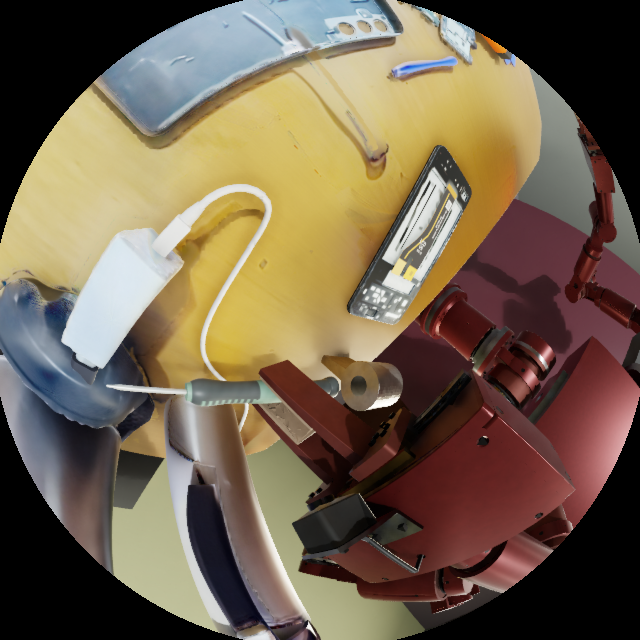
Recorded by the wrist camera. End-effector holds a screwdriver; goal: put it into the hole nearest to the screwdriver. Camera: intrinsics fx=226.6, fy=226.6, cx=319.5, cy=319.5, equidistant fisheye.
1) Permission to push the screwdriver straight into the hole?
No. Swing the screwdriver's tail end 3 degrees toward the top of the picture and 3 degrees away from the viewer, pivoting on its leading end. Then push it straight in.
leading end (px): [333, 386]
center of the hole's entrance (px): [358, 385]
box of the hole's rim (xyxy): [350, 375, 366, 396]
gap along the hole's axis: 26.6 mm
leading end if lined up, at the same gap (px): [333, 386]
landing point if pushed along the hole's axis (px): [358, 386]
